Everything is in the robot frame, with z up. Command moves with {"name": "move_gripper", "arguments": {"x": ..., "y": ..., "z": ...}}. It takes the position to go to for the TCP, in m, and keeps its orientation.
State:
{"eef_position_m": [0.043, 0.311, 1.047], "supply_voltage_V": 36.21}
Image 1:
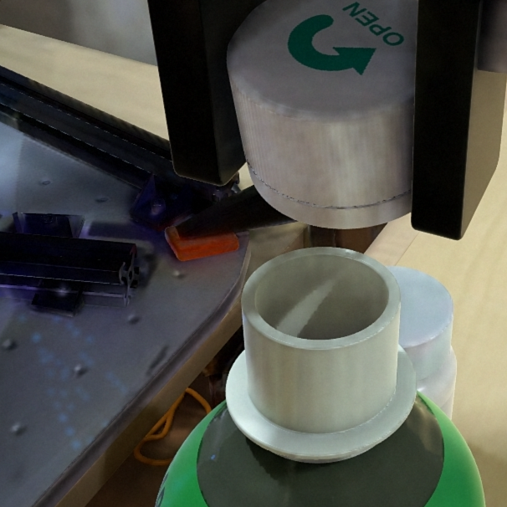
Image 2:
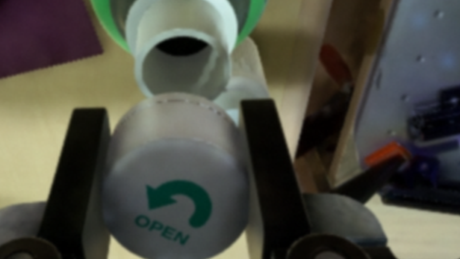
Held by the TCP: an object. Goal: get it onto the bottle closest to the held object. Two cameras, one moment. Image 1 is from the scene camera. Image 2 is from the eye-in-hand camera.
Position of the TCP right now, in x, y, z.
[0.043, 0.311, 1.047]

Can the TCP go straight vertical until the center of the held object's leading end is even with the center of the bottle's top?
{"name": "move_gripper", "arguments": {"x": 0.043, "y": 0.311, "z": 1.023}}
